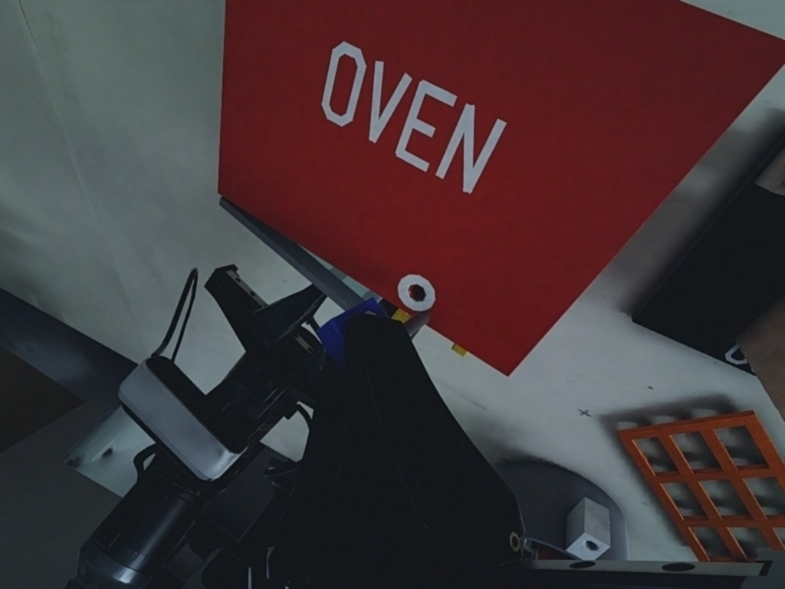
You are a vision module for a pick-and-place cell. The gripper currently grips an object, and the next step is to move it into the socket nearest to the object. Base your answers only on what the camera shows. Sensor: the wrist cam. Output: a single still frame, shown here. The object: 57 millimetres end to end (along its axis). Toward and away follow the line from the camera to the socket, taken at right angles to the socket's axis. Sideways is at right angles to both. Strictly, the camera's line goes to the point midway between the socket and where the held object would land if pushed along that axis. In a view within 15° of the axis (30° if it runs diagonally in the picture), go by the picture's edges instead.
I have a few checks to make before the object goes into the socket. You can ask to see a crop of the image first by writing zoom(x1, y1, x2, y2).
zoom(390, 280, 490, 380)
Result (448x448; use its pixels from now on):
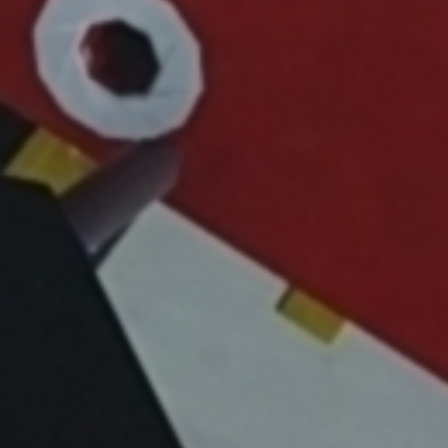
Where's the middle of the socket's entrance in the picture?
[116, 59]
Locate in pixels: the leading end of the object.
[174, 149]
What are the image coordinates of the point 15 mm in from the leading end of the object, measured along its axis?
[101, 202]
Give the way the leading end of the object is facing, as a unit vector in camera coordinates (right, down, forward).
[0.54, -0.30, 0.79]
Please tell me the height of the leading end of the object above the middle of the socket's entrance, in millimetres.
12.9 mm
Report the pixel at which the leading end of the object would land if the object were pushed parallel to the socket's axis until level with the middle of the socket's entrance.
[216, 93]
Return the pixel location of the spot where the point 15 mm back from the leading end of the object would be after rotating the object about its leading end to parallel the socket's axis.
[117, 223]
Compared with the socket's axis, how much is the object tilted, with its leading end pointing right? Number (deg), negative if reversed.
+9.3
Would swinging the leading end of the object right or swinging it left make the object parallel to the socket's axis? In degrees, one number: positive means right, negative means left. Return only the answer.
-9.3
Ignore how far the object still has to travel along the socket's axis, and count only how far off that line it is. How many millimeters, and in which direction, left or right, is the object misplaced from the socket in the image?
10.9 mm, right
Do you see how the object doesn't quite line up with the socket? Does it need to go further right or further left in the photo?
It needs to go further left.
